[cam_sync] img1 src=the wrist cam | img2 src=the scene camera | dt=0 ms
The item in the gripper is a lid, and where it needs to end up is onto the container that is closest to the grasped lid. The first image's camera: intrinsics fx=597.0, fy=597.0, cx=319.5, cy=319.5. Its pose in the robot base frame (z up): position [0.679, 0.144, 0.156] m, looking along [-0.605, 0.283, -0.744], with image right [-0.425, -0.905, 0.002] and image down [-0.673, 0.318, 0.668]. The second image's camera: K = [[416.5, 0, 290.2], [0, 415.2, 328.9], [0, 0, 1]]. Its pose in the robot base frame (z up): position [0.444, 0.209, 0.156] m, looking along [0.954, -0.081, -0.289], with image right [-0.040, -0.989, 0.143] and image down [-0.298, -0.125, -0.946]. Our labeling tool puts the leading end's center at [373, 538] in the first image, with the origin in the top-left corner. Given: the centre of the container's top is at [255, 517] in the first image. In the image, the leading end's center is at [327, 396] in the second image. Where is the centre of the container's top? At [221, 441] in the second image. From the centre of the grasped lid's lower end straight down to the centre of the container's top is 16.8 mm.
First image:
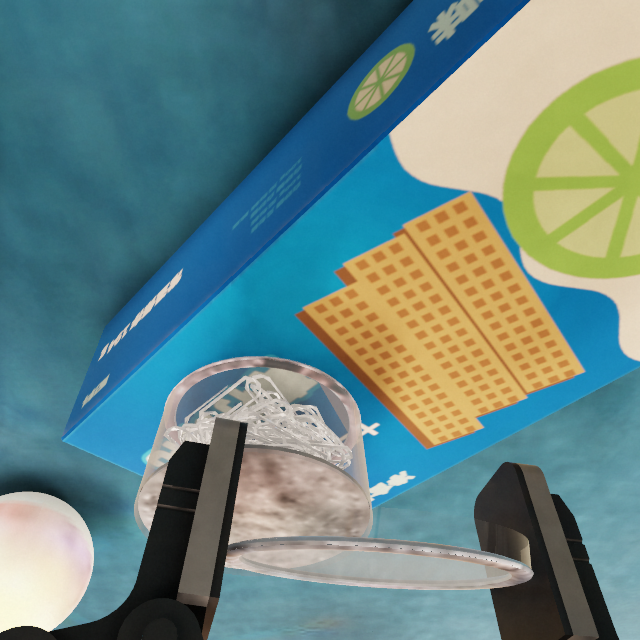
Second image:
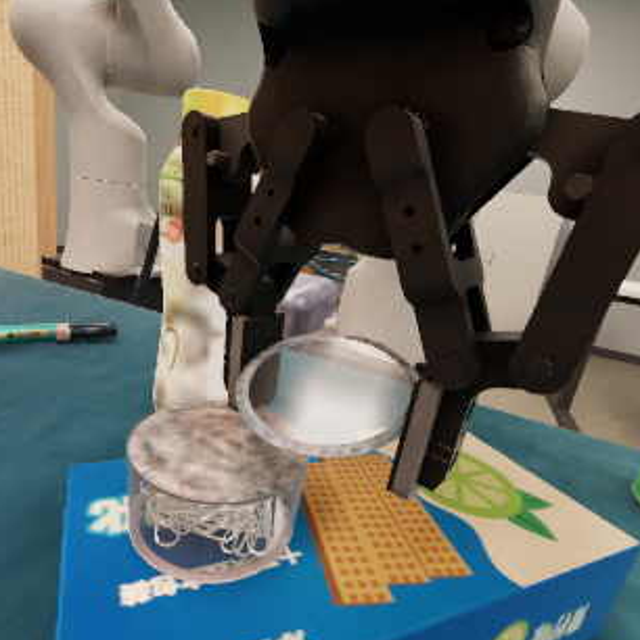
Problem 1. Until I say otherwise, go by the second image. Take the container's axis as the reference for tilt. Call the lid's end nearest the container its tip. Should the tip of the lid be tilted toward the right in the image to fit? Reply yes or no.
no
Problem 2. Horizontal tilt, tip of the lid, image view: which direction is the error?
Right
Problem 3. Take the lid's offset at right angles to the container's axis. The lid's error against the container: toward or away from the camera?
Away
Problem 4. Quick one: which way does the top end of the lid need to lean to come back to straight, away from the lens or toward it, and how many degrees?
Away from the lens, 17°
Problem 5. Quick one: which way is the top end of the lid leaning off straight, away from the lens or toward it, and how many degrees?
Toward the lens, 17°
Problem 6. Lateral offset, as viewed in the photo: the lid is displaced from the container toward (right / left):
Right
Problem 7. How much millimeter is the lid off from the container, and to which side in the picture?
32.4 mm to the right
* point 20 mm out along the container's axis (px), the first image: [248, 599]
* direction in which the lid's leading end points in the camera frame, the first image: [0.07, -0.87, 0.48]
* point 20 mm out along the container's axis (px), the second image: [228, 386]
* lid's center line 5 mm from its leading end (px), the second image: [327, 385]
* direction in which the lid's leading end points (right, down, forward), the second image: [0.06, 0.84, 0.54]
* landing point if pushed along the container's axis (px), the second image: [319, 439]
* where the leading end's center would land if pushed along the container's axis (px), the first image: [367, 468]
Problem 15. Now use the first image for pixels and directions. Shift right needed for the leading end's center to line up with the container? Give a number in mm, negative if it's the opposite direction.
-26.4
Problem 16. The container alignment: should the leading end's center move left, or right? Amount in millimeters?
left, 26.4 mm
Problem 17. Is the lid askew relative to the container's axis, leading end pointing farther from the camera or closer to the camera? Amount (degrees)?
closer, 19°
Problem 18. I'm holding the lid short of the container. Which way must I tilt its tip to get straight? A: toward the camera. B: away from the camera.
B
